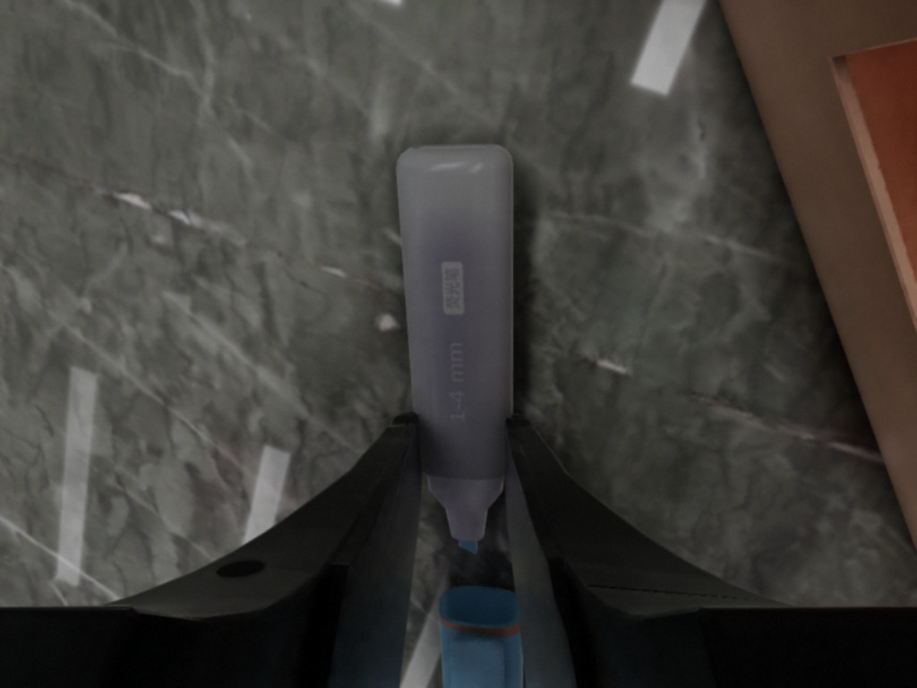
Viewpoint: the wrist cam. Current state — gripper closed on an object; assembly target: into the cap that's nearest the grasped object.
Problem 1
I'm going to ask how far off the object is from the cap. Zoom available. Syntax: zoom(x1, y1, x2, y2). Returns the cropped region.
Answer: zoom(340, 388, 640, 688)
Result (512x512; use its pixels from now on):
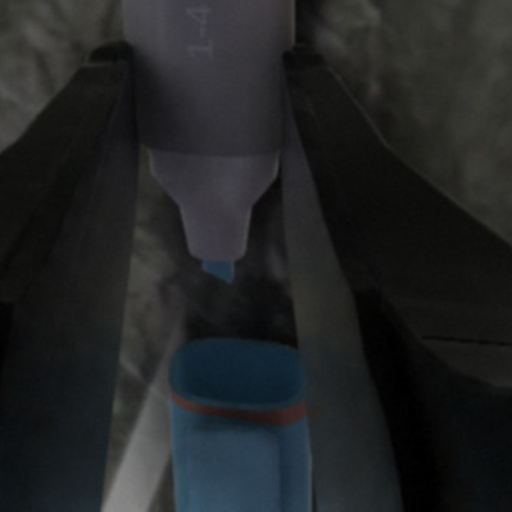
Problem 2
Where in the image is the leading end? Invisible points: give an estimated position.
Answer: [224, 279]
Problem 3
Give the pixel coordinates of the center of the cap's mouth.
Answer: [239, 372]
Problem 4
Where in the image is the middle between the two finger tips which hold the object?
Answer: [208, 15]
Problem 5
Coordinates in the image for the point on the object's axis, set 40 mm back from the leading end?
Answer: [216, 52]
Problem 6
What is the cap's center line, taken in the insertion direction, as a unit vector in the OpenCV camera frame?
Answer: [0.04, 0.94, 0.34]
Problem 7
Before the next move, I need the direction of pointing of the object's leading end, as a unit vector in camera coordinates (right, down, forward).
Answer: [0.03, 0.92, 0.39]
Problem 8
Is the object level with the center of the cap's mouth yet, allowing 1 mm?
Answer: No
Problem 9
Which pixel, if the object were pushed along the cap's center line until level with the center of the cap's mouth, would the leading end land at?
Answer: [228, 386]
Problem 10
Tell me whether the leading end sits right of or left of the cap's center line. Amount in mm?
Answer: Left, 2 mm
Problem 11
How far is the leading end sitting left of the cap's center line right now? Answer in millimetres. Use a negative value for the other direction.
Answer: 2
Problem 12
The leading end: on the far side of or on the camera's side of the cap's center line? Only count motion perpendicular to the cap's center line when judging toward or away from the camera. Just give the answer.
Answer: Camera's side
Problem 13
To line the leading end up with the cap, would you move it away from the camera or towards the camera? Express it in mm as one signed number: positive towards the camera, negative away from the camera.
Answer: -3
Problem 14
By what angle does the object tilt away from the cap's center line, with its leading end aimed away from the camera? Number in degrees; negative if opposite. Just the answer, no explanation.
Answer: 3
